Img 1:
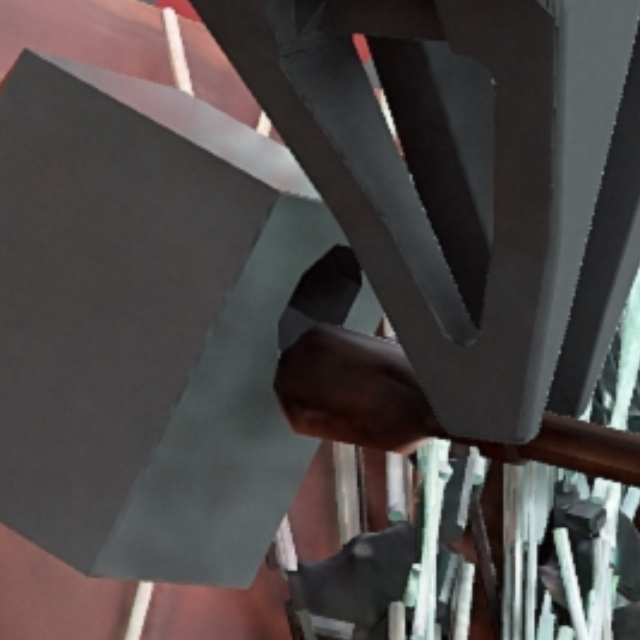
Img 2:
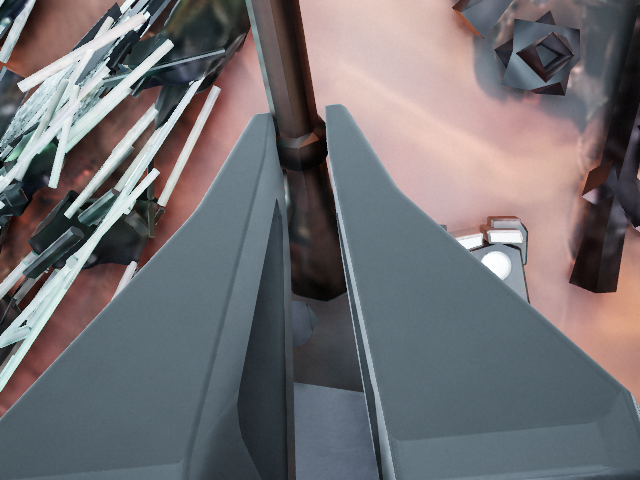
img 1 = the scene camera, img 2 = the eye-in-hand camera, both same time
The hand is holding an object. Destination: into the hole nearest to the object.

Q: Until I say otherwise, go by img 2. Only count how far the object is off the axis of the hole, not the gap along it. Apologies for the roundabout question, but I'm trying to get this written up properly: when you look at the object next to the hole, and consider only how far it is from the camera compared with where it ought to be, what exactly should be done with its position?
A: Move it closer to the camera

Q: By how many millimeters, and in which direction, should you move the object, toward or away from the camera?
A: 2.3 mm toward the camera

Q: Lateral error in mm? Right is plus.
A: 13.4 mm

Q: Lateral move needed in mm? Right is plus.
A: -13.4 mm

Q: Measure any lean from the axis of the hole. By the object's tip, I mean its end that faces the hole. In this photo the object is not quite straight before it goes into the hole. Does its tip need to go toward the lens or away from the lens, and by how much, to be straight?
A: Toward the lens, 16°
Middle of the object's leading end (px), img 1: (299, 374)
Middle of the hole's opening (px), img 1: (320, 304)
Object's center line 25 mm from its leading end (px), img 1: (438, 410)
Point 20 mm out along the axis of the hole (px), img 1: (427, 365)
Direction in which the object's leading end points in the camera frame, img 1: [-0.81, -0.18, 0.56]
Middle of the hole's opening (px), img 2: (271, 326)
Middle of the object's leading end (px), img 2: (325, 279)
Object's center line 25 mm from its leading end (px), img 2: (309, 193)
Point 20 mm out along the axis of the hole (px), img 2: (251, 247)
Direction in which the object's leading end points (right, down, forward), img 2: [0.13, 0.68, 0.72]
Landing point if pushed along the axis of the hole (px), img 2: (331, 306)
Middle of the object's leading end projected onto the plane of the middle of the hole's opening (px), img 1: (260, 352)

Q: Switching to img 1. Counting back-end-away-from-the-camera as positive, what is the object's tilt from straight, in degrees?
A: -10 degrees
